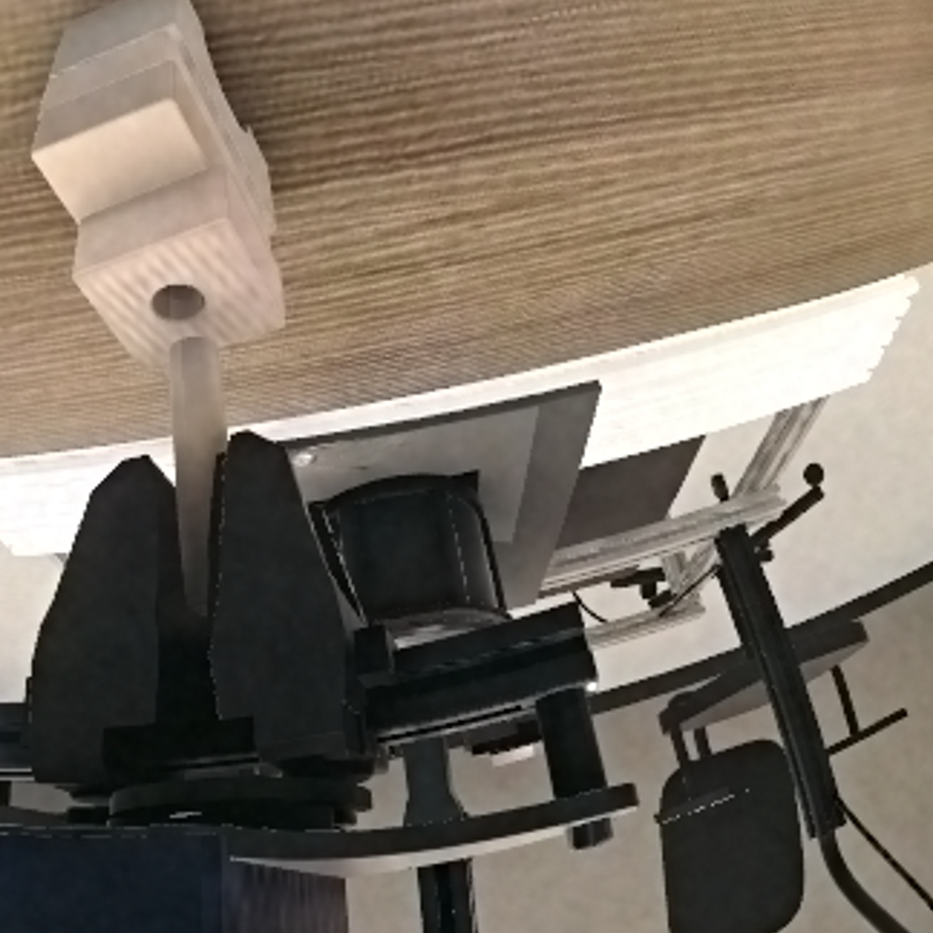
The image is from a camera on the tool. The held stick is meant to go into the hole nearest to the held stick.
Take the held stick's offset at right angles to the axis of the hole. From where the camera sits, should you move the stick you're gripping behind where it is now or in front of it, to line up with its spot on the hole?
In front

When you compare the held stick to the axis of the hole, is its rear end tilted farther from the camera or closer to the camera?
Farther

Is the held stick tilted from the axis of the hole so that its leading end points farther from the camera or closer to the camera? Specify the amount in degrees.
6.6° closer

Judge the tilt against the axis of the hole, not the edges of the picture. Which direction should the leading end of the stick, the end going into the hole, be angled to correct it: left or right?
right

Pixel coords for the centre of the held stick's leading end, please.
x=193, y=350

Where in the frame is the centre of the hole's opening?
x=178, y=305

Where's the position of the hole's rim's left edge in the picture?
x=151, y=305

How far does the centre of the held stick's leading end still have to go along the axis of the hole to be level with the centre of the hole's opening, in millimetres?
6 mm

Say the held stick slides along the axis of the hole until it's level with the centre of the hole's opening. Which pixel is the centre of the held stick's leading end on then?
x=192, y=325

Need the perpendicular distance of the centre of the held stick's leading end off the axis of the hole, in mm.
6
